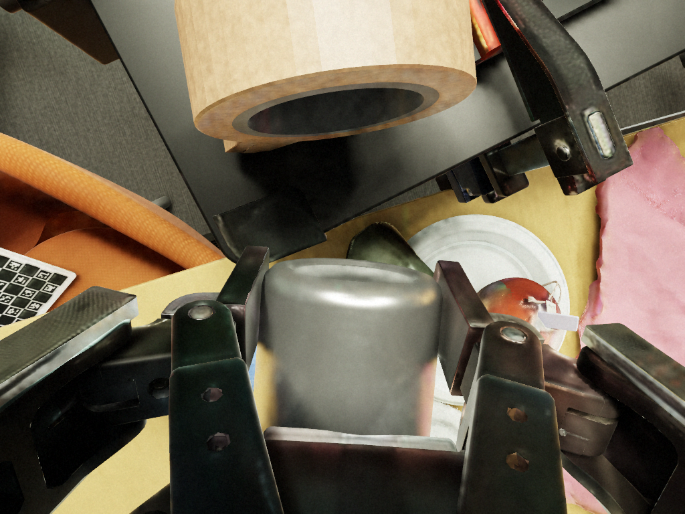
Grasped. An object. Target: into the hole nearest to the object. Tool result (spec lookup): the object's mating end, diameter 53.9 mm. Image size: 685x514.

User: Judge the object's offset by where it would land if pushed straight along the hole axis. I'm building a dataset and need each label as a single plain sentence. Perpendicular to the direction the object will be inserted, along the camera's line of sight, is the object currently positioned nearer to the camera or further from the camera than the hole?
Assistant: It is positioned nearer to the camera.
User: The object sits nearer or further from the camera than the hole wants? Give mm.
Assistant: Nearer, 23.4 mm.
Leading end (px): (353, 268)
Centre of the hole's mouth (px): (335, 115)
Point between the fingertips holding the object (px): (350, 278)
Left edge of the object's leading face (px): (271, 261)
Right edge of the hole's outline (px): (422, 102)
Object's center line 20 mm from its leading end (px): (348, 333)
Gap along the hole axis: 49.2 mm
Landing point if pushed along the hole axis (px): (330, 98)
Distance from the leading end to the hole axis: 23.4 mm
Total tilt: 12.4°
